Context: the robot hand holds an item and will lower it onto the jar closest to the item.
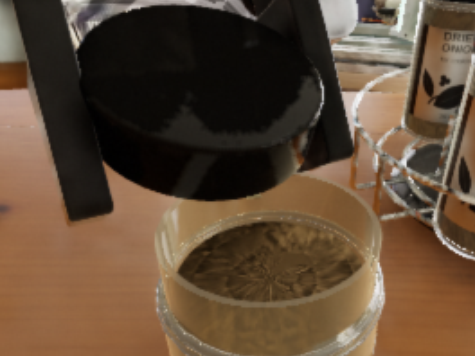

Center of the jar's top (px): (269, 225)
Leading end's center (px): (202, 118)
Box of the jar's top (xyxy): [155, 170, 383, 307]
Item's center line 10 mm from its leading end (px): (206, 76)
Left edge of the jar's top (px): (153, 235)
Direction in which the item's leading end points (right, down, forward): [-0.23, 0.62, 0.75]
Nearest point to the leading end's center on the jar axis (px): (267, 171)
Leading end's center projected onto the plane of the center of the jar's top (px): (208, 166)
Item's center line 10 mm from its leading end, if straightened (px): (196, 69)

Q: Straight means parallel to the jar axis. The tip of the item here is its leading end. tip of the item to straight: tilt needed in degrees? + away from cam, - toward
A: -17°

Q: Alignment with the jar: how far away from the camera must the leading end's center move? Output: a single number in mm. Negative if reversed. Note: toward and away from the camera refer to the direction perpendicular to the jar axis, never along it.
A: -23.5

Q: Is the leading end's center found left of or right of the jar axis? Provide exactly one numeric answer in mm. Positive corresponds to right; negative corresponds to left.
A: -11.0

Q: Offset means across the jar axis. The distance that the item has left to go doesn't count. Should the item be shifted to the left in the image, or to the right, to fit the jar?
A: It should be shifted to the right.

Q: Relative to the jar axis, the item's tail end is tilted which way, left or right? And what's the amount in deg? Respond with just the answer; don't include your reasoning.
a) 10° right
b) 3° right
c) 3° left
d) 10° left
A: a
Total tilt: 19°
